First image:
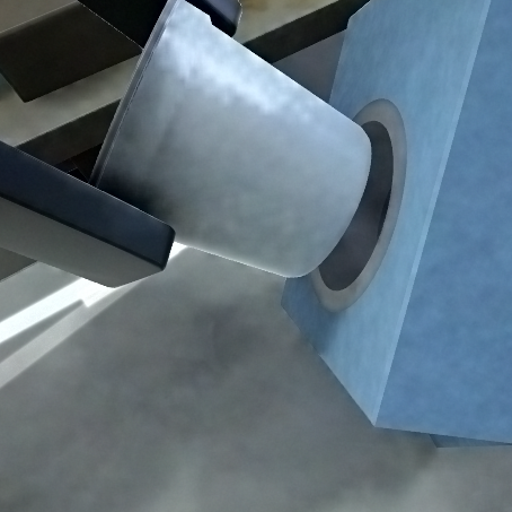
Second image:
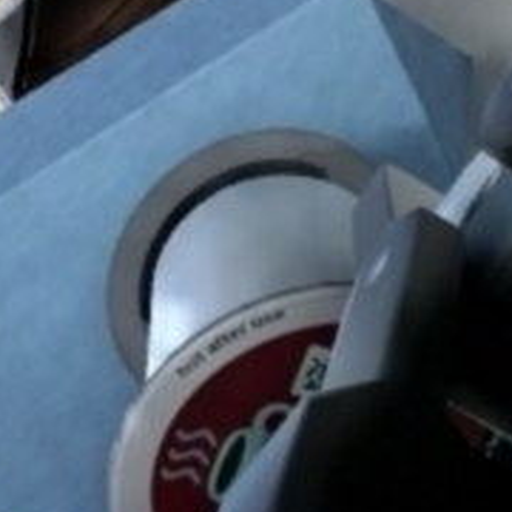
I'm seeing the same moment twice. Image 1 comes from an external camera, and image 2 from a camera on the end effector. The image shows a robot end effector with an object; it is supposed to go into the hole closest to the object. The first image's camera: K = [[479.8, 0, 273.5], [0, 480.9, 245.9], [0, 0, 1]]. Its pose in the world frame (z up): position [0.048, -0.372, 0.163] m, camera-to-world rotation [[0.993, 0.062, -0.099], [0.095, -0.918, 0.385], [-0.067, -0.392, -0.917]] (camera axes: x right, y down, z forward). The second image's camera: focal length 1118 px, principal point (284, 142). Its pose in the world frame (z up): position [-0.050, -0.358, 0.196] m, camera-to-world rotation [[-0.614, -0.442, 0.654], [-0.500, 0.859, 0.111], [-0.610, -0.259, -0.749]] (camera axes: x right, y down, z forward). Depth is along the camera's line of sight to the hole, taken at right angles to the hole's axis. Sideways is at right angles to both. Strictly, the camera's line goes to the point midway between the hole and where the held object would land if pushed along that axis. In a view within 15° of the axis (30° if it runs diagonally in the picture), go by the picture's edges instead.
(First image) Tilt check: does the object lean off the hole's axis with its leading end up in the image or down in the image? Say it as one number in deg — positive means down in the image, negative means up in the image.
12
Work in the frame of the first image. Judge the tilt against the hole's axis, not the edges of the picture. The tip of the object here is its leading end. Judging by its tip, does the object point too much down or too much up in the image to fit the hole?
down
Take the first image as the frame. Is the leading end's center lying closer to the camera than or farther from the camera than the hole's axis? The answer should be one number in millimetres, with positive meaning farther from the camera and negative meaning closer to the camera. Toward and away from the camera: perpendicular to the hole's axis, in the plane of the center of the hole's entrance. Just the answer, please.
-3
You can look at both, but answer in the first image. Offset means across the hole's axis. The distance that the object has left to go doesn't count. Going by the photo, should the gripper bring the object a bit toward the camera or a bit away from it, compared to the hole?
A bit away from the camera, 3 mm.
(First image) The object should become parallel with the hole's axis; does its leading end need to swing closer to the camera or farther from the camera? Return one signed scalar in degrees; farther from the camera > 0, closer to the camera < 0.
-3
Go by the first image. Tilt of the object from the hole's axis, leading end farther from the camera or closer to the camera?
farther
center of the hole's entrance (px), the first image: (349, 206)
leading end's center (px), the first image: (323, 204)
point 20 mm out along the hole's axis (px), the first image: (266, 186)
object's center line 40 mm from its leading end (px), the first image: (151, 120)
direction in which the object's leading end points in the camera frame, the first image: [0.87, 0.38, 0.30]
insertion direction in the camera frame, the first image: [0.95, 0.20, 0.23]
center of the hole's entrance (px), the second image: (264, 281)
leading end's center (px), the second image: (276, 283)
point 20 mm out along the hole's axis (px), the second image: (314, 344)
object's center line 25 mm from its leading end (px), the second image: (306, 382)
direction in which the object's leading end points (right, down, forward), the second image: [-0.15, -0.38, 0.91]
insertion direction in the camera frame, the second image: [-0.36, -0.32, 0.88]
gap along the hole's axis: 7 mm
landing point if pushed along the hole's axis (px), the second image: (260, 263)
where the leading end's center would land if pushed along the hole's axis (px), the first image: (353, 211)
